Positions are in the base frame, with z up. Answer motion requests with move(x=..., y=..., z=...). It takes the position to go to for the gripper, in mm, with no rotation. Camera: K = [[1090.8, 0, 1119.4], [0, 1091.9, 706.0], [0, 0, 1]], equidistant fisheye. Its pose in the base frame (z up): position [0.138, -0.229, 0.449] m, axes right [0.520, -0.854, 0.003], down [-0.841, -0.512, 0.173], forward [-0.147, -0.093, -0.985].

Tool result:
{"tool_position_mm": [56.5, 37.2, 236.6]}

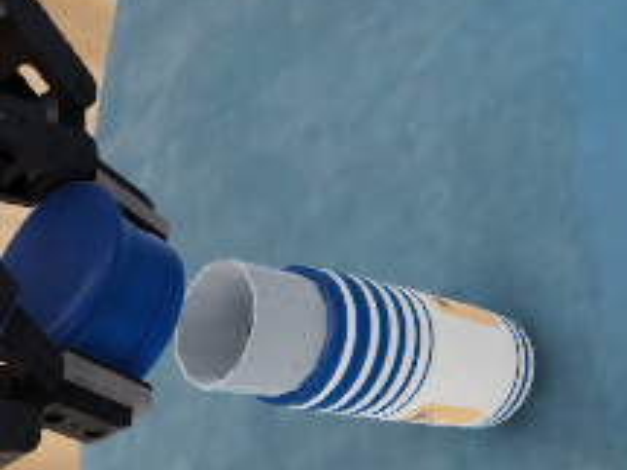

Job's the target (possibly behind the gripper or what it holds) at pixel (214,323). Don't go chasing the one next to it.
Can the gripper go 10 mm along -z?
move(x=56.5, y=37.2, z=226.6)
